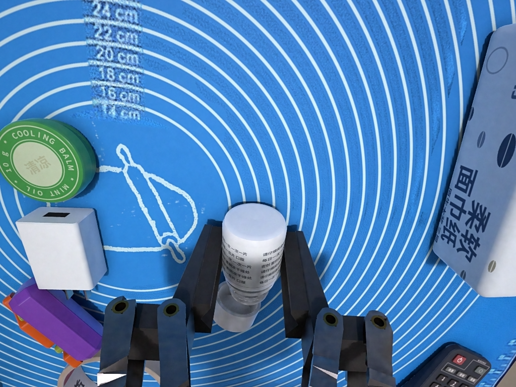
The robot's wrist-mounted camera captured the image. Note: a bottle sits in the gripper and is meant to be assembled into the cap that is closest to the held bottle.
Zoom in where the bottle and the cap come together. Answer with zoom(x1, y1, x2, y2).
zoom(180, 190, 320, 330)
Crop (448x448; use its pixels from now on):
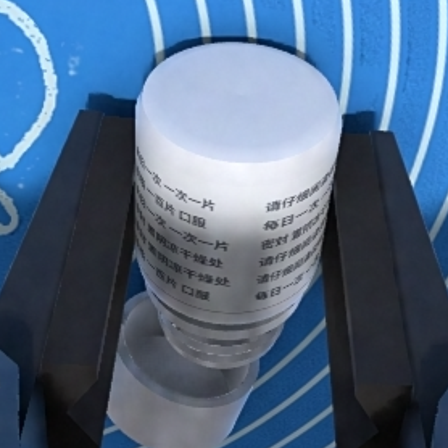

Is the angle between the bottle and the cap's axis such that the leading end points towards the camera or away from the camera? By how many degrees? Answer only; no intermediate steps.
away, 13 degrees

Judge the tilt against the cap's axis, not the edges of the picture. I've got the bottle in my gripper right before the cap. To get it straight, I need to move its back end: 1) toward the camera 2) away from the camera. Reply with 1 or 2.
2

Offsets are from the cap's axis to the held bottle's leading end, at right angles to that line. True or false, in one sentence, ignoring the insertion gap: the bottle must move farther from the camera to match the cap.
False, it must not move farther from the camera.

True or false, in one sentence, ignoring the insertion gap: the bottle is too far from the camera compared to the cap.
True, it is too far from the camera.

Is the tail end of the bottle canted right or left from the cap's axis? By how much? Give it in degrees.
left, 12 degrees

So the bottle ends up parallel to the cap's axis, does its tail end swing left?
no
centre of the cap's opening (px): (188, 341)
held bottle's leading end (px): (221, 316)
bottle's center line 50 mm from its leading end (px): (237, 131)
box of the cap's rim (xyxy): [124, 293, 250, 397]
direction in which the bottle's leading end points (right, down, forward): [-0.08, 0.85, 0.52]
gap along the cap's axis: 0.007 m
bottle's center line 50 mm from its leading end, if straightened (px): (306, 119)
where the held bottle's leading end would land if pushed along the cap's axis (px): (211, 340)
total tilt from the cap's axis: 18 degrees
